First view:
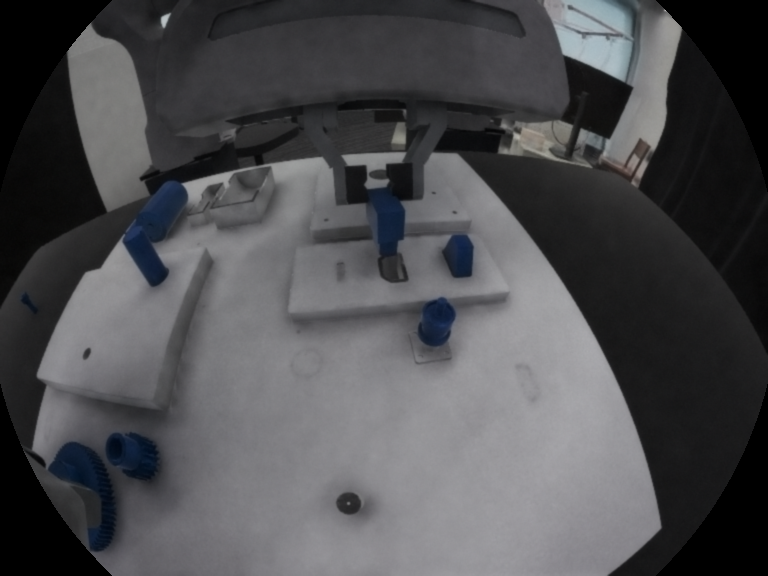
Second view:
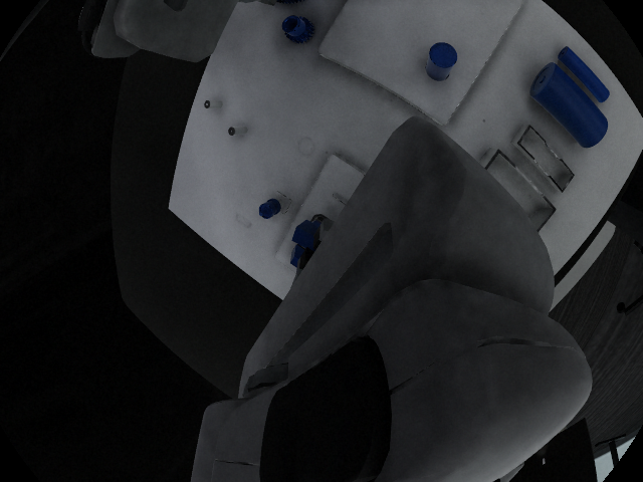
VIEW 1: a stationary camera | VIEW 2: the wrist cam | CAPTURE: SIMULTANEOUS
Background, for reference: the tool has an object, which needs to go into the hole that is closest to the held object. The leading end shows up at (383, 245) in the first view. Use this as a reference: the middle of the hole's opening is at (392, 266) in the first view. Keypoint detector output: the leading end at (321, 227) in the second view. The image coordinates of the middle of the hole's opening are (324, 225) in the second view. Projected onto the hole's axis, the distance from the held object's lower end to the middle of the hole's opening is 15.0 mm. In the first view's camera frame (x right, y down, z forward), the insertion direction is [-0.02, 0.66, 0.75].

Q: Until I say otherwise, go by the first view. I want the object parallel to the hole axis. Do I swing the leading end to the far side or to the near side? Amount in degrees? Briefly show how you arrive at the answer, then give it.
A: If it were straight, the object would be seen about 51° from end-on
It's seen about 49° from end-on
Its tail end leans 51 - 49 = 2° to the near side, so its leading end points to the far side
Answer: Near side, 2°
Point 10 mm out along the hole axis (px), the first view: (392, 252)
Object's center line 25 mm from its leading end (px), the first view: (385, 203)
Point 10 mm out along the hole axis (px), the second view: (320, 229)
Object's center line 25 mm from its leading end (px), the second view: (308, 240)
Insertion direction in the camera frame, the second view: [0.34, -0.40, 0.85]
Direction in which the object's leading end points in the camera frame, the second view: [0.37, -0.39, 0.84]
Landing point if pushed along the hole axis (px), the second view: (327, 221)
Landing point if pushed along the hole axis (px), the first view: (383, 266)
